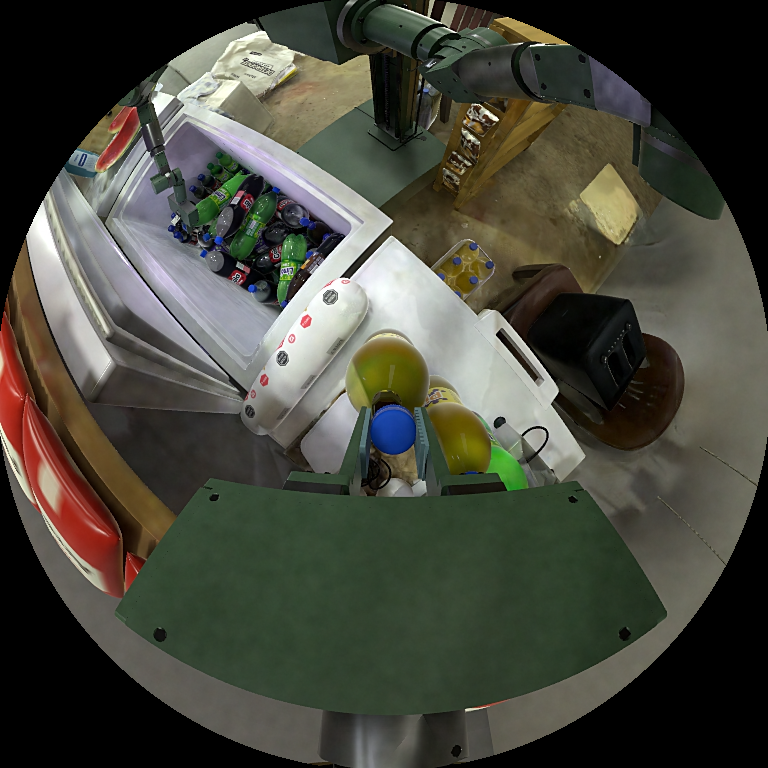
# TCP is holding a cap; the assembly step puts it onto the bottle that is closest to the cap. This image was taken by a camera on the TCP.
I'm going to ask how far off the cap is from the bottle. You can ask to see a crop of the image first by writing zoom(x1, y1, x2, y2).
zoom(330, 360, 430, 460)
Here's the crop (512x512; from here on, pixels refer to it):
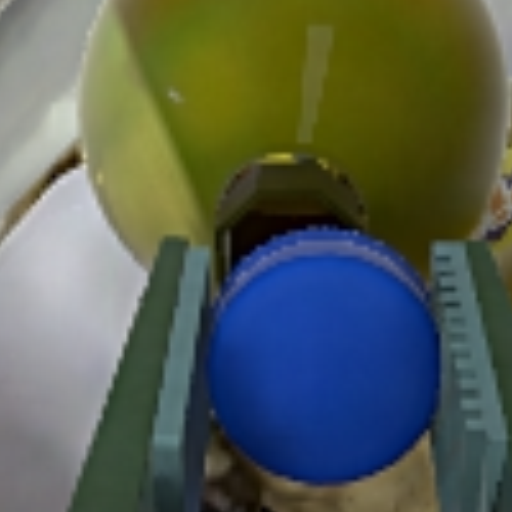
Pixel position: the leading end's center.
(323, 344)
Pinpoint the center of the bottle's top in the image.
(290, 258)
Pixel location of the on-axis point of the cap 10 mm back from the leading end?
(324, 360)
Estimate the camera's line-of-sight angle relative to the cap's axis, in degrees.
11.5
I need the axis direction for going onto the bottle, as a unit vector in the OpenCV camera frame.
[0.02, -0.27, 0.96]
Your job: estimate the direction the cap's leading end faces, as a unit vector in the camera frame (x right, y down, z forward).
[0.02, -0.04, 1.00]
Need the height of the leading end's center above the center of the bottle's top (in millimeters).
36
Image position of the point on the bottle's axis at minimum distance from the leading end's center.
(288, 353)
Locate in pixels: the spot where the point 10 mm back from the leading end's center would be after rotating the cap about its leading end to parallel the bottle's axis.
(324, 377)
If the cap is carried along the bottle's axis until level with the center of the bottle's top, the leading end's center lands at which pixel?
(320, 250)
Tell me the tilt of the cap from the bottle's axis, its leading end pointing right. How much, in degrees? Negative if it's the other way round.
0.0
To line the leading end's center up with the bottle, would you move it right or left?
left
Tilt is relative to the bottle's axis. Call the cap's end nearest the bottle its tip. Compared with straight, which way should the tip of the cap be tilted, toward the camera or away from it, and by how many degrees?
Toward the camera, 13.2°
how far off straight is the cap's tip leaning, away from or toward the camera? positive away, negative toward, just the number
+13.2°
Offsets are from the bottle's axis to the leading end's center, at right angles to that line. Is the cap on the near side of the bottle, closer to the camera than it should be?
Yes
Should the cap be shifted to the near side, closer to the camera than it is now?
No
